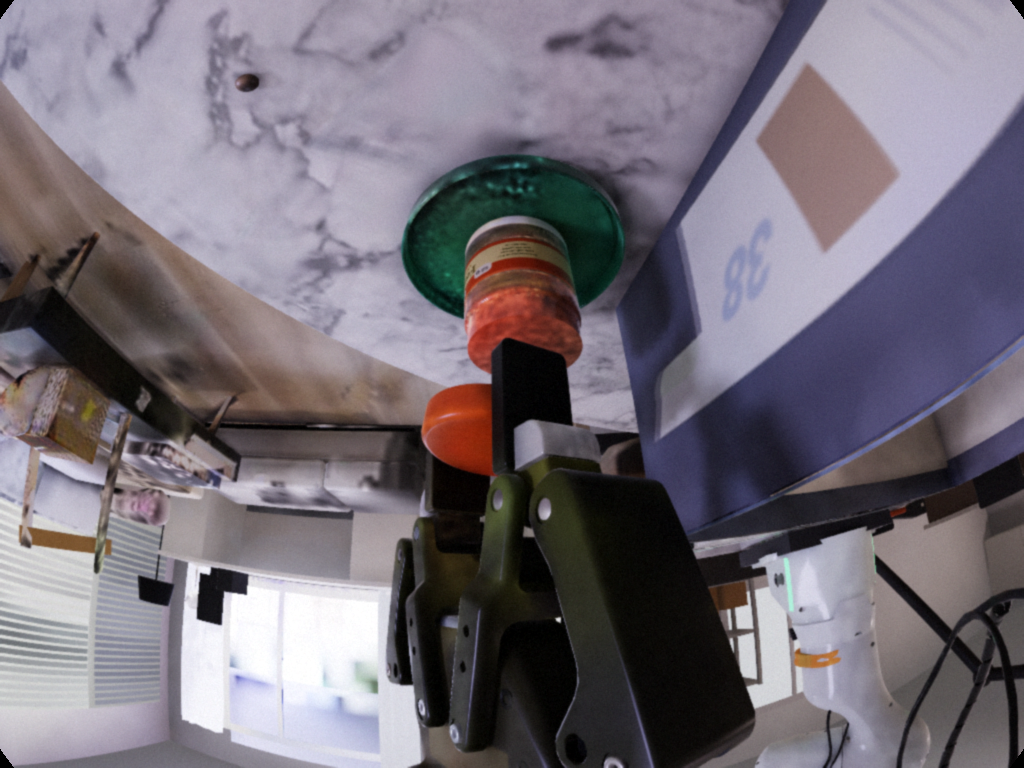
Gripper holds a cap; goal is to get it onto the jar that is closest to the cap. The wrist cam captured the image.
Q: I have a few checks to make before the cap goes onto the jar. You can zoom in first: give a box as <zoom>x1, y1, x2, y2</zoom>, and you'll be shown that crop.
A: <zoom>340, 210, 670, 540</zoom>
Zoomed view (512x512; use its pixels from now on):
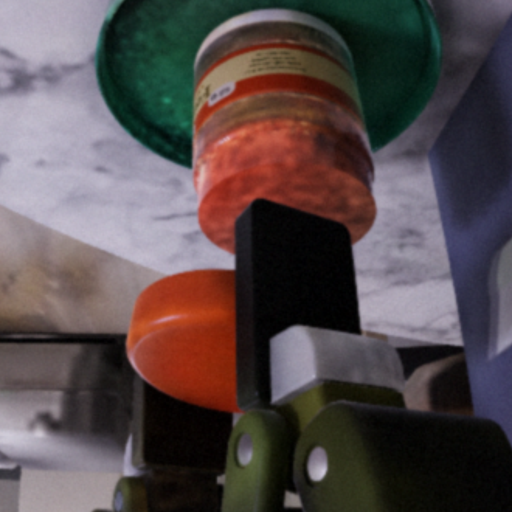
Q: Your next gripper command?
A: Swing the cap's rear end 7° right and 5° farther from the camera, pivoting on its leading end. Shift the cap 11 mm right and 1 mm closer to the camera. Then guide it straight on.
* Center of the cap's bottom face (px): (238, 328)
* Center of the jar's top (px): (288, 218)
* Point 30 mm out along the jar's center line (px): (295, 344)
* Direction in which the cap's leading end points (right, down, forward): [0.10, -0.82, 0.56]
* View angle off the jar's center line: 56°
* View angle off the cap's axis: 61°
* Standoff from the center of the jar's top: 26 mm
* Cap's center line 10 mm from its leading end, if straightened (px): (239, 375)
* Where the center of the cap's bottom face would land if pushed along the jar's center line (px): (237, 222)
